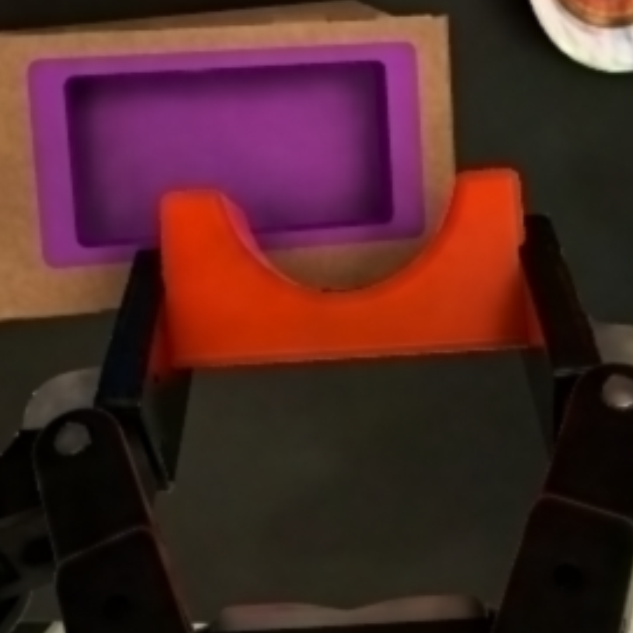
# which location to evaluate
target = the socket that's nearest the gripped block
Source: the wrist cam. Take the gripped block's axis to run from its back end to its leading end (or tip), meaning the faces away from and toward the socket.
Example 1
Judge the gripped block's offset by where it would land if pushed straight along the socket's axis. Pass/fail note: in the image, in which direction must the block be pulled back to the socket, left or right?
Left
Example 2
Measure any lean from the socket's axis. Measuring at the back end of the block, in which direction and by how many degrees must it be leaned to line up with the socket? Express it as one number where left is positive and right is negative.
-13°
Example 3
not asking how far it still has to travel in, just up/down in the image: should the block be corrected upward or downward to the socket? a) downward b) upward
b
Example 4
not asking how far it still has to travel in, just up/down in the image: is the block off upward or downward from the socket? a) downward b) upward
a
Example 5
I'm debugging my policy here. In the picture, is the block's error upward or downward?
Downward
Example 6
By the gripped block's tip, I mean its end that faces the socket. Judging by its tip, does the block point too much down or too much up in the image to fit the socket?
down
